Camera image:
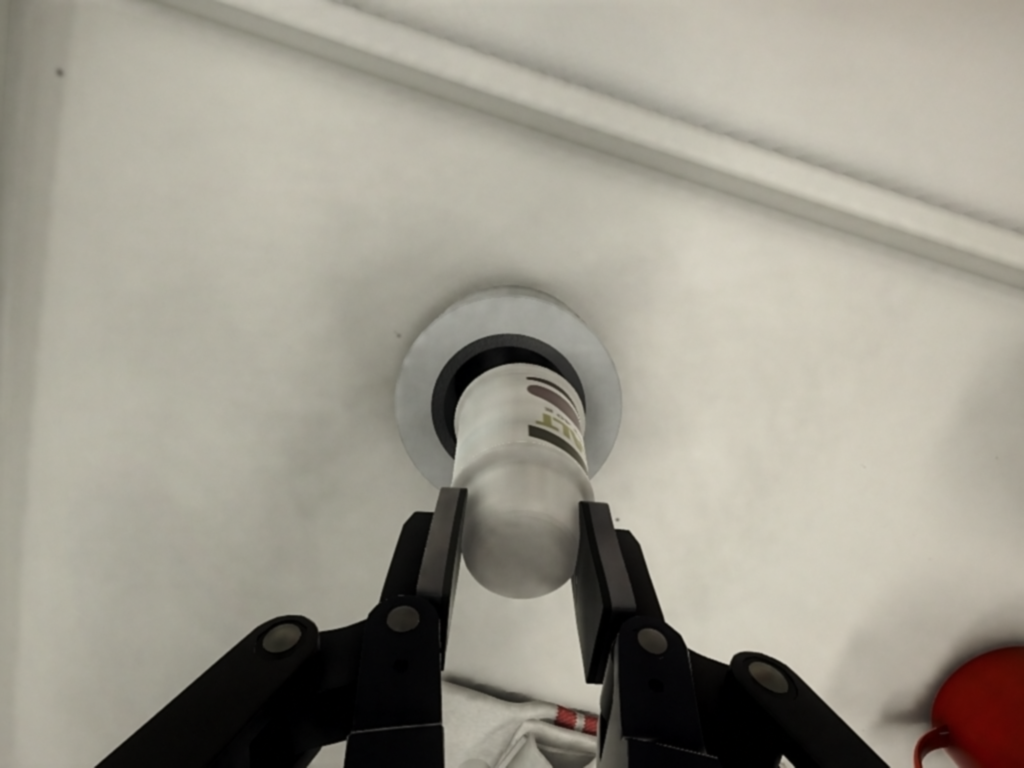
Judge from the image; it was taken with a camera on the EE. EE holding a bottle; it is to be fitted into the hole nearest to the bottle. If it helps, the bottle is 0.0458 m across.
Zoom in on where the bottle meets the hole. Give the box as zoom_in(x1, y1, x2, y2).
zoom_in(360, 180, 740, 560)
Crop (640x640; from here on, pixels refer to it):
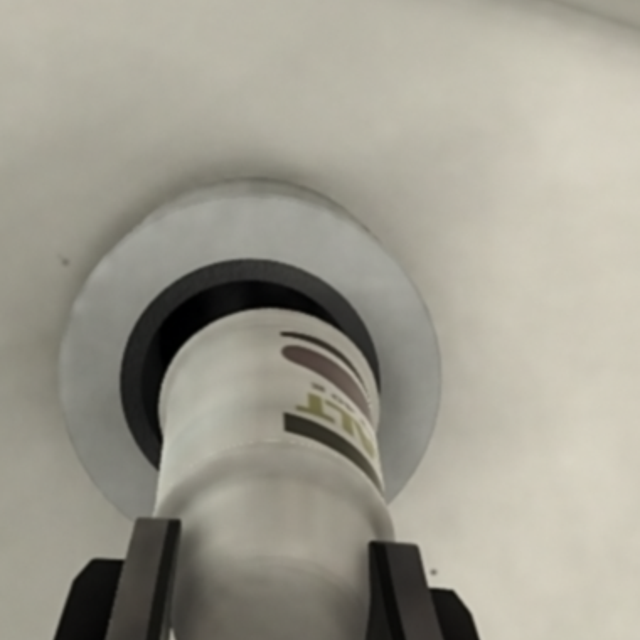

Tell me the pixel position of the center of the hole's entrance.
(249, 387)

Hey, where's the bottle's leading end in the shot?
(268, 408)

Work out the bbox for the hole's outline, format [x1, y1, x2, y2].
[141, 280, 358, 488]

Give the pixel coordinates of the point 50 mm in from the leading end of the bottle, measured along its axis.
(271, 557)

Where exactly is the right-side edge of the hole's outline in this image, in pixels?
(359, 387)

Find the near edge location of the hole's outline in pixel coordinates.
(249, 279)

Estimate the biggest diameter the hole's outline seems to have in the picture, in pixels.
218 px

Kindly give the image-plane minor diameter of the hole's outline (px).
208 px

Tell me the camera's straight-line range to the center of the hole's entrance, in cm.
19.5 cm

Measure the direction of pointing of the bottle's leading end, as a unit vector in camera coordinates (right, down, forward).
[0.00, -0.41, 0.91]

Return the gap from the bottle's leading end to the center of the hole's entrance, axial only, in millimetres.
7.4 mm

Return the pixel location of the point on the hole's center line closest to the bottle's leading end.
(249, 398)

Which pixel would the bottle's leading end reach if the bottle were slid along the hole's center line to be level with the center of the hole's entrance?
(268, 398)

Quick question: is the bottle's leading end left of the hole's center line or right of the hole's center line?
right

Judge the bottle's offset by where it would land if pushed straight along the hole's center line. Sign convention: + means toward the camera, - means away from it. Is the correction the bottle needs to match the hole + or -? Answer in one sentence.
The correction is +.

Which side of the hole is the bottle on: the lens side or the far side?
the far side

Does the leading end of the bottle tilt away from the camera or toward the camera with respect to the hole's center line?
toward

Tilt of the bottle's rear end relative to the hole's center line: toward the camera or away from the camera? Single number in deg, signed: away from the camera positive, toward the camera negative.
10

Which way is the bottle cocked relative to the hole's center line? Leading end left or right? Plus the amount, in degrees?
0°

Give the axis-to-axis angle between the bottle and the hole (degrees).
10°
